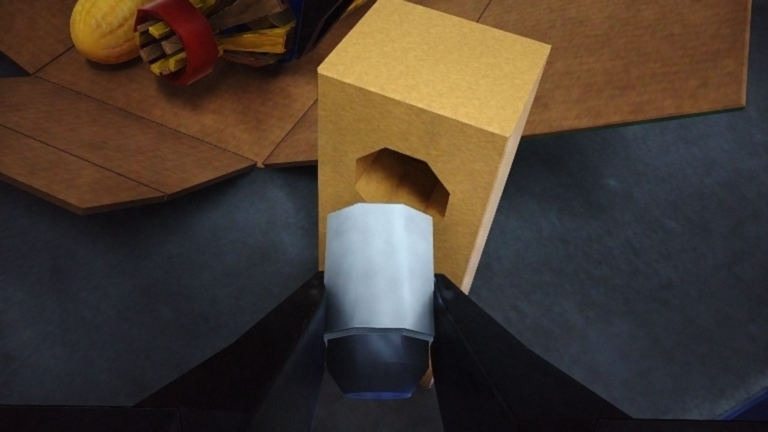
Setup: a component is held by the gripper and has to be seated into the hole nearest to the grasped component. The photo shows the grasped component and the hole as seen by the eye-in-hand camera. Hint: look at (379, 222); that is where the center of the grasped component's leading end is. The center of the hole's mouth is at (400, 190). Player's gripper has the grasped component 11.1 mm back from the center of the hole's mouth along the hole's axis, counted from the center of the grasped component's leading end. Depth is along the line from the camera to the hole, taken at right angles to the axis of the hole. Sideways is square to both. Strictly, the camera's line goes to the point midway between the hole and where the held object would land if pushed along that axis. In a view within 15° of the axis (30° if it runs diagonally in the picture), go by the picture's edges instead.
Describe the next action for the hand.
Swing the component's rear end 27° to the left and 13° toward the viewer, pivoting on its leading end. Then push it straight in.
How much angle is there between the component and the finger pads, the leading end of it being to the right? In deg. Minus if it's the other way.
0
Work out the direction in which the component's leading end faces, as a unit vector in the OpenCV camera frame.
[0.01, -0.92, 0.38]
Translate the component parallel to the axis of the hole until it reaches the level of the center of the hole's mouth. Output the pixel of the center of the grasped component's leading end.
(398, 189)
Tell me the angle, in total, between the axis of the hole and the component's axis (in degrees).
30°
